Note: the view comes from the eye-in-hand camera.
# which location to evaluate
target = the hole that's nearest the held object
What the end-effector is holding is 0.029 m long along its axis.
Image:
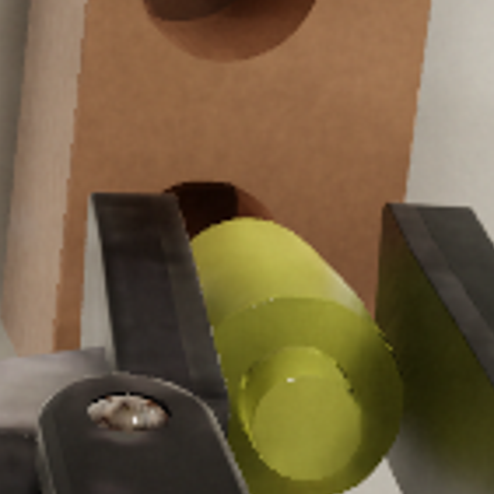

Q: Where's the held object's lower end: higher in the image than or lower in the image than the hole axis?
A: Higher
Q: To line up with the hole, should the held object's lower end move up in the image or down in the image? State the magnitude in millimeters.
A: Down, 6.6 mm
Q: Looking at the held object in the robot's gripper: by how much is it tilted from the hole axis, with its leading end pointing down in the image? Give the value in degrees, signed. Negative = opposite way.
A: 3
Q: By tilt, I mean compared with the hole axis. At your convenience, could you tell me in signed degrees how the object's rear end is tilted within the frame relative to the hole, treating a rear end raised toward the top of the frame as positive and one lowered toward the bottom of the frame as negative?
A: +3°
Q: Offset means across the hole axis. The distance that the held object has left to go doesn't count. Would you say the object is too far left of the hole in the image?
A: Yes
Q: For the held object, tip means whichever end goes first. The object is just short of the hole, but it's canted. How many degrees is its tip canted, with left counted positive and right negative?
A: -9°
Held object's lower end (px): (246, 296)
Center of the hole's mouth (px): (197, 270)
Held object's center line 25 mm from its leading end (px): (297, 407)
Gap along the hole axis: 21.9 mm
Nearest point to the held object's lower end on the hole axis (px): (266, 359)
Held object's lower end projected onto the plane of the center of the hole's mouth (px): (178, 213)
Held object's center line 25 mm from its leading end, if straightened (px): (346, 419)
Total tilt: 10 degrees
